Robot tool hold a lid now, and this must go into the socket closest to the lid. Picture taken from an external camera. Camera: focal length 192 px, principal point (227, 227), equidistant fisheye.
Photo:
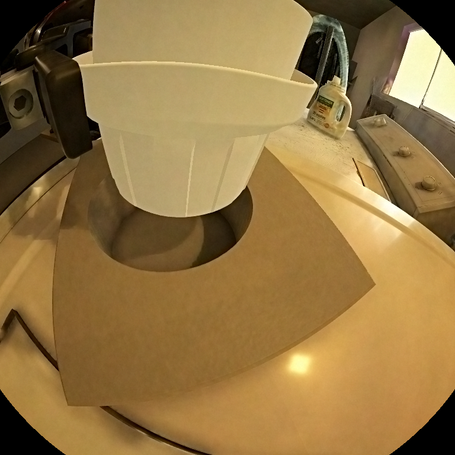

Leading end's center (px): (181, 163)
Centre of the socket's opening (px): (168, 192)
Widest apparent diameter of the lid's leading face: 134 px
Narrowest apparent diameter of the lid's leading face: 89 px
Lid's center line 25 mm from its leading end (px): (186, 109)
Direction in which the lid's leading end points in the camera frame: [-0.22, 0.53, 0.82]
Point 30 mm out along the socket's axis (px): (165, 119)
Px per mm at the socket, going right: 2.5
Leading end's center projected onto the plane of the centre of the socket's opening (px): (181, 173)
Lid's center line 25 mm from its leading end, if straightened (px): (182, 107)
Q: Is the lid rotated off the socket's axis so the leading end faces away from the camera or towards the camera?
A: Away
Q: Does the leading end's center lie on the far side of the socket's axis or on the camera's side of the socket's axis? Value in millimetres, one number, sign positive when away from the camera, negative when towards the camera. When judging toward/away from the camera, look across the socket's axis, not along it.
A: 12
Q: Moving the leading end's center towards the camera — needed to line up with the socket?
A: Yes
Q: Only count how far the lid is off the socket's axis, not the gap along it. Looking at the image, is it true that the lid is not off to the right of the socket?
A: No
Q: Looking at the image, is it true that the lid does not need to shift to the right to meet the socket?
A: Yes
